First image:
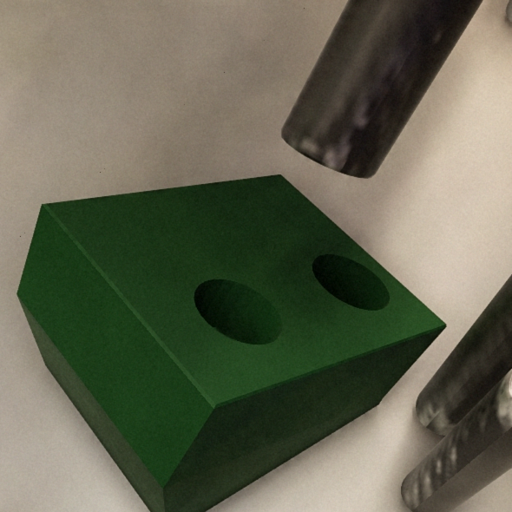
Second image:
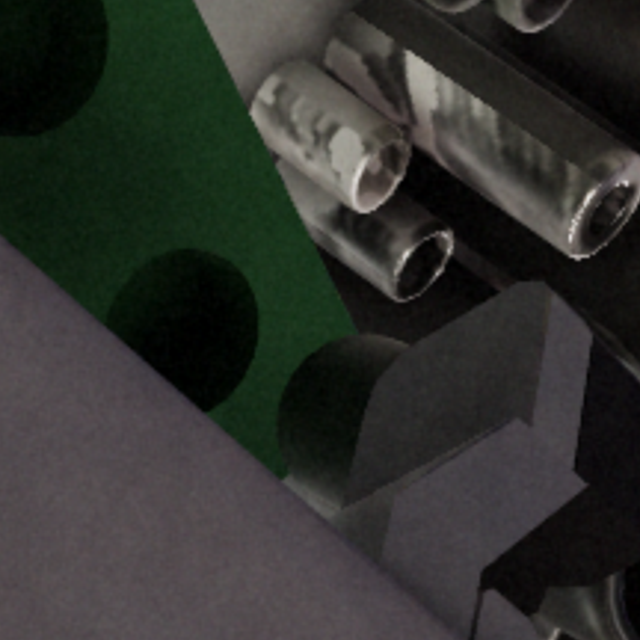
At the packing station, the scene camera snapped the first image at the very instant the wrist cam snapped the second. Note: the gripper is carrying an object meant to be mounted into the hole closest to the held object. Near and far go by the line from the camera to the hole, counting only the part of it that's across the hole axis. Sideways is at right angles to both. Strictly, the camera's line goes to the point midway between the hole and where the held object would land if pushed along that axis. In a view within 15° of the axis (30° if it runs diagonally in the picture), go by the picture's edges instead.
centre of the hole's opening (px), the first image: (238, 310)
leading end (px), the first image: (325, 156)
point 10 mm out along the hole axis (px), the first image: (262, 270)
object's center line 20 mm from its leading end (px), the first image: (399, 25)
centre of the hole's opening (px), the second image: (182, 335)
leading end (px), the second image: (354, 418)
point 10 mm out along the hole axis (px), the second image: (231, 357)
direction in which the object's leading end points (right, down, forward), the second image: [-0.49, -0.20, 0.85]
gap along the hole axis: 0.033 m
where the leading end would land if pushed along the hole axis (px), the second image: (179, 340)
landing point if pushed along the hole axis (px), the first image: (235, 309)

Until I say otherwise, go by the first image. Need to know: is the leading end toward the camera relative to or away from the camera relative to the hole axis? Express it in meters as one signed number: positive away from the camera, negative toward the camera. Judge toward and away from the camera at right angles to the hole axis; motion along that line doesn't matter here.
0.000

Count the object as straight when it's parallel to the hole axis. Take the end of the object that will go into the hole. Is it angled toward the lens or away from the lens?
Toward the lens

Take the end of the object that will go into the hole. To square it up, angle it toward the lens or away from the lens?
Away from the lens
